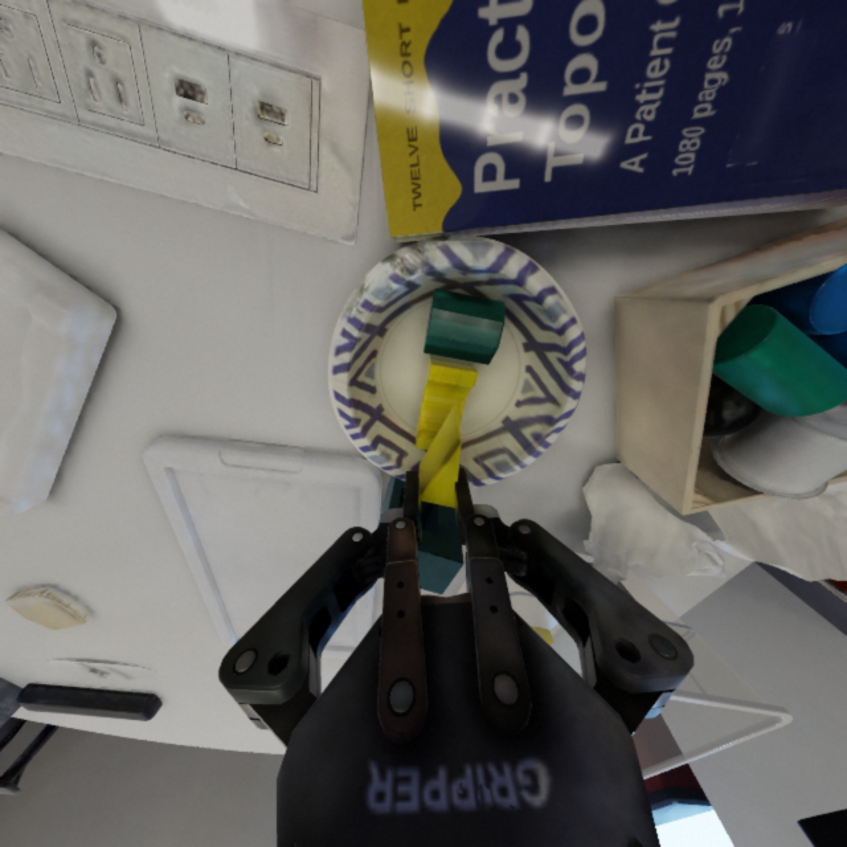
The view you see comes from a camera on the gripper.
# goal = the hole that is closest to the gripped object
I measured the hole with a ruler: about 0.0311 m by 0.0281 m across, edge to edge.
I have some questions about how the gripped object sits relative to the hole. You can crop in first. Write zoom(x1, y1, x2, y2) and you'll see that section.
zoom(280, 350, 510, 580)
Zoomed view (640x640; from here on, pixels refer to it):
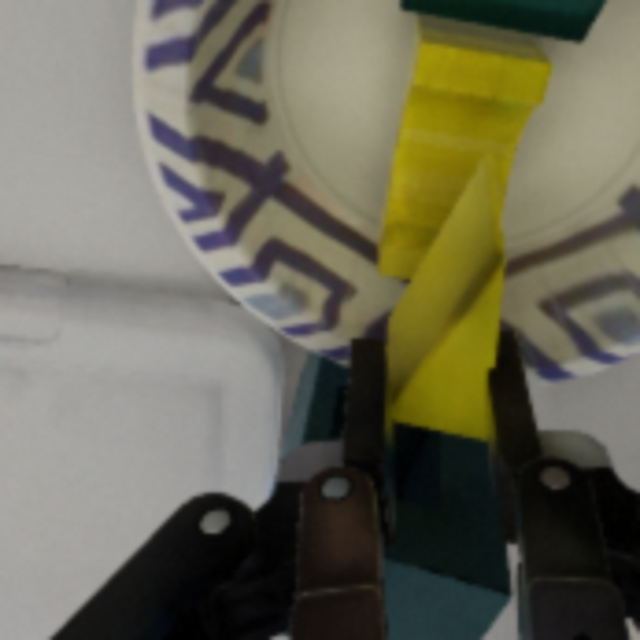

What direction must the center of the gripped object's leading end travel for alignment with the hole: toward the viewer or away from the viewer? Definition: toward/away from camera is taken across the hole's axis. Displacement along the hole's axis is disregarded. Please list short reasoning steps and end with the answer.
Leading end at (434, 377), hole at (386, 444)
Gap along the axis ≈ 18.3 mm
Pushed straight in, it lands at (406, 430)
Its miss has a component of 22.3 px away from the viewer
Scale that way ≈ 2.78 px/mm
Offset = 22.3 / 2.78 = 8.0 mm
Final answer: toward

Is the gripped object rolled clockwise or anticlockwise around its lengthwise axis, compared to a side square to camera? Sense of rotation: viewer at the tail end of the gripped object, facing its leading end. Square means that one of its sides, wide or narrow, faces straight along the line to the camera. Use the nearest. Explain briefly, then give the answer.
Across its leading end, its midline runs from (385, 366) to (483, 388)
Square to the camera, that would run from (392, 345) to (477, 410)
So it's rolled about 31° anticlockwise
Final answer: anticlockwise

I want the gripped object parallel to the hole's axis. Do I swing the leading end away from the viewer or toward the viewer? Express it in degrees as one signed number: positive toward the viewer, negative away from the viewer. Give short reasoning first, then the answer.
If it were straight, the gripped object would be seen about 54° from end-on
It's seen about 40° from end-on
Its tail end leans 54 - 40 = 14° toward the viewer, so its leading end points away from the viewer
Final answer: 14

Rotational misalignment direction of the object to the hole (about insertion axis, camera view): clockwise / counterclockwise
counterclockwise

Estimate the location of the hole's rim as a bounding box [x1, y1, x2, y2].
[322, 384, 440, 514]

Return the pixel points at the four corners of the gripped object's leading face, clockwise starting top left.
(387, 318), (479, 341), (486, 442), (382, 420)

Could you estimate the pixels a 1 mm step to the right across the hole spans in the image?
4.2

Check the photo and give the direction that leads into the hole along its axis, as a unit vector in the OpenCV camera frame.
[-0.36, 0.83, 0.42]

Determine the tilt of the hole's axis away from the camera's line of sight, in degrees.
48 degrees

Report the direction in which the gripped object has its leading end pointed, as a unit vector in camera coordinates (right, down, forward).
[-0.35, 0.68, 0.65]

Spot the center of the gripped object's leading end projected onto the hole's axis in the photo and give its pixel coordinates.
(414, 390)
